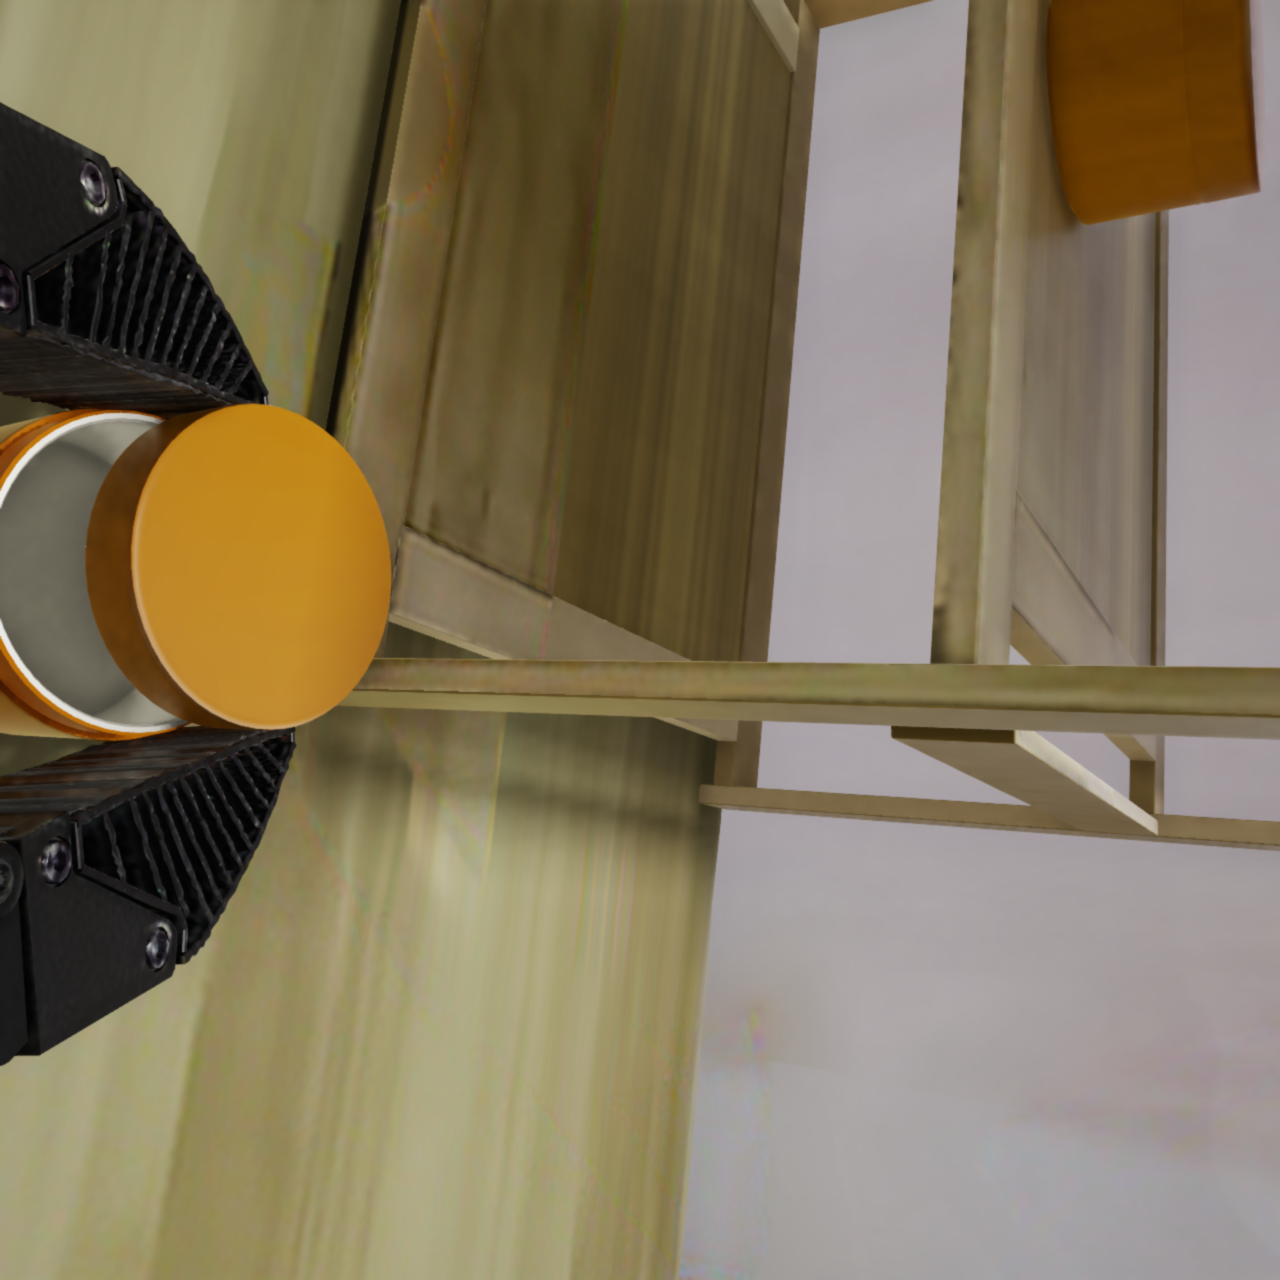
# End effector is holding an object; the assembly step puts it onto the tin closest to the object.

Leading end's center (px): (232, 570)
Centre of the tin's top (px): (146, 573)
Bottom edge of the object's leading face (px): (249, 725)
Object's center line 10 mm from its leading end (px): (274, 568)
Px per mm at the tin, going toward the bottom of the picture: 6.5
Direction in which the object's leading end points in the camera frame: [-0.86, 0.01, 0.52]
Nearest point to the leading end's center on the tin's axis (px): (152, 572)
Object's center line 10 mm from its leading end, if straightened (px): (273, 567)

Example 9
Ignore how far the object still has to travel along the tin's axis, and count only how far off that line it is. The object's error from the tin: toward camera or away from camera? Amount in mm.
Away from camera, 15 mm.

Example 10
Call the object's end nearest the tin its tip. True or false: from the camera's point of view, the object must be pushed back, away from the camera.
False
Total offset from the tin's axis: 15 mm
